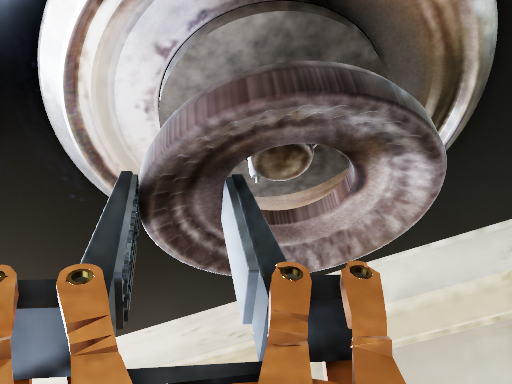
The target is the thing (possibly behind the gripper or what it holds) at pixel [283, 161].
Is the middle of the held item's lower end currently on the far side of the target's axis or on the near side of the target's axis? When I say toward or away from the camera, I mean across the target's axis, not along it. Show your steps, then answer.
Leading end at (286, 173), target at (283, 161)
Gap along the axis ≈ 10.1 mm
Pushed straight on, it lands at (282, 157)
Its miss has a component of 3.9 px to the near side
Scale that way ≈ 1.6 px/mm
Offset = 3.9 / 1.6 = 2.4 mm
Final answer: near side
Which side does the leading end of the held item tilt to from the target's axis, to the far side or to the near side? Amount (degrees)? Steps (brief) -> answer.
Leading end at (286, 173)
10 mm back along its center line: (289, 192)
If it were straight, that would be at (289, 191)
The difference has a component of 1.4 px to the far side
At about 1.58 px/mm, that's 1.4 / 1.58 = 0.9 mm
Its rear end leans asin(0.9 / 10) = 5° that way, so its leading end points to the near side
Final answer: near side, 5 degrees
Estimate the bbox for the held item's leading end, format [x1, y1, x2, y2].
[146, 59, 424, 243]
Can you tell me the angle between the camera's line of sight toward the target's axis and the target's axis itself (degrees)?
45 degrees
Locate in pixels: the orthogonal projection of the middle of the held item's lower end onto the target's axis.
(286, 177)
